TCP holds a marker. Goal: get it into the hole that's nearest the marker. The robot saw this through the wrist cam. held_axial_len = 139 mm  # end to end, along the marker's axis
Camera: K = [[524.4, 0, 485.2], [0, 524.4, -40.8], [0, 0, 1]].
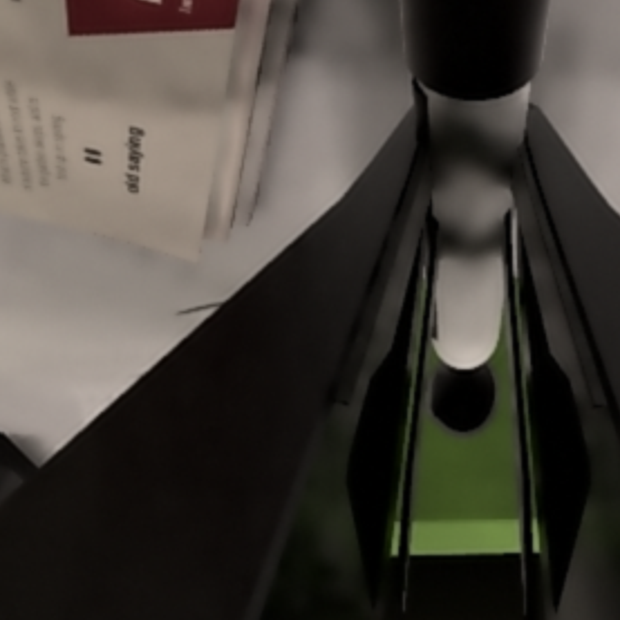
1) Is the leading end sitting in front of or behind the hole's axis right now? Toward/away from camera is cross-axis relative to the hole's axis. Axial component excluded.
behind
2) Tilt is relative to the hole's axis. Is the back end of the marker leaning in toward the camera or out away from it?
toward
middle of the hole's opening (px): (462,391)
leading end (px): (465,330)
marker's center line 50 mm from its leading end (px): (468,223)
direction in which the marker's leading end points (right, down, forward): [-0.04, 0.82, 0.58]
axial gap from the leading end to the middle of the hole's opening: 32 mm
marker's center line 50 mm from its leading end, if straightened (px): (470,215)
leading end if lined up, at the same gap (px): (464,341)
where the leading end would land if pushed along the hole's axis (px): (462,380)
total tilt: 2°
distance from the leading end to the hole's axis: 2 mm
